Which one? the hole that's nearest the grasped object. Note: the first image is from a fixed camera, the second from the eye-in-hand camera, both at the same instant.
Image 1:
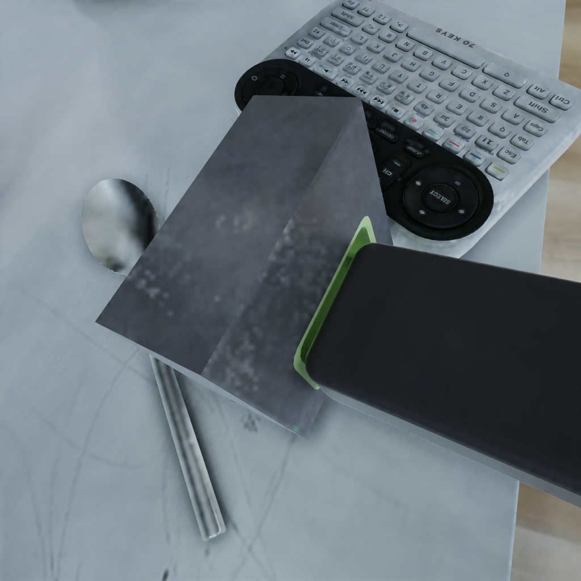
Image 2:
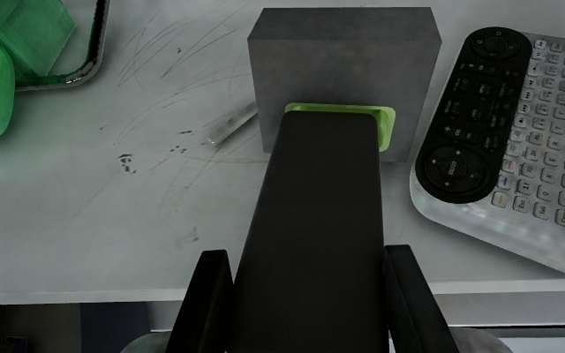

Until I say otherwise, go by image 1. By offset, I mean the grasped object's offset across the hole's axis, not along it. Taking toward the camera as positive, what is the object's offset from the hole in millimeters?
2.0 mm
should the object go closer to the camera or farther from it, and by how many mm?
farther from the camera, 2.0 mm
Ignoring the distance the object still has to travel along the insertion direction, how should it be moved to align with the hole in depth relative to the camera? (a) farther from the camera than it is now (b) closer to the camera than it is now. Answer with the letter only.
a
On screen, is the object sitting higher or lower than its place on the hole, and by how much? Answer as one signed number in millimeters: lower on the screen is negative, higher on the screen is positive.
-3.9 mm
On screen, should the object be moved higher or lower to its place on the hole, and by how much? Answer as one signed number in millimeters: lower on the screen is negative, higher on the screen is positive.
+3.9 mm
